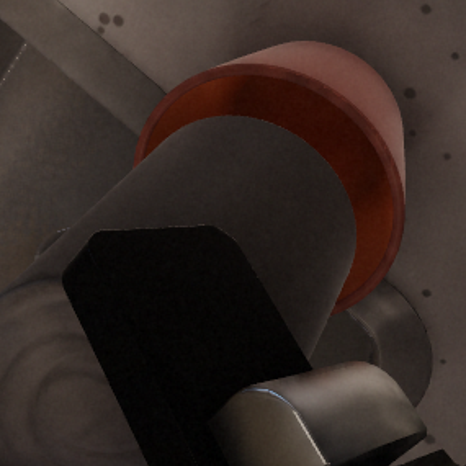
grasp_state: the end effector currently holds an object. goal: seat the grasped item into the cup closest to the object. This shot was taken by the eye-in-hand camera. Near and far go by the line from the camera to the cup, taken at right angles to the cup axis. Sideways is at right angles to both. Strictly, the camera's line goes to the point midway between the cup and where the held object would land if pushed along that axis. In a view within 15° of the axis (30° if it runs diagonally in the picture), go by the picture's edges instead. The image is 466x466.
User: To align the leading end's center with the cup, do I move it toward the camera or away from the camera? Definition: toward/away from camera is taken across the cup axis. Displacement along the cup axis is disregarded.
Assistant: away
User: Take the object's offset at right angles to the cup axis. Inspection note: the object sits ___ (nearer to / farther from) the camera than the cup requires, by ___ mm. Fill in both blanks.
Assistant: Nearer to, 3.2 mm
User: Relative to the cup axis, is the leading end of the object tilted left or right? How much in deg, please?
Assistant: 0 degrees
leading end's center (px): (245, 220)
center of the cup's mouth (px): (261, 200)
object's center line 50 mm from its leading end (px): (129, 381)
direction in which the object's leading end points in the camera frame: [0.33, -0.34, 0.88]
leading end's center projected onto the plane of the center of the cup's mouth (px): (267, 188)
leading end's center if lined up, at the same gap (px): (239, 233)
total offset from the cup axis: 3.2 mm
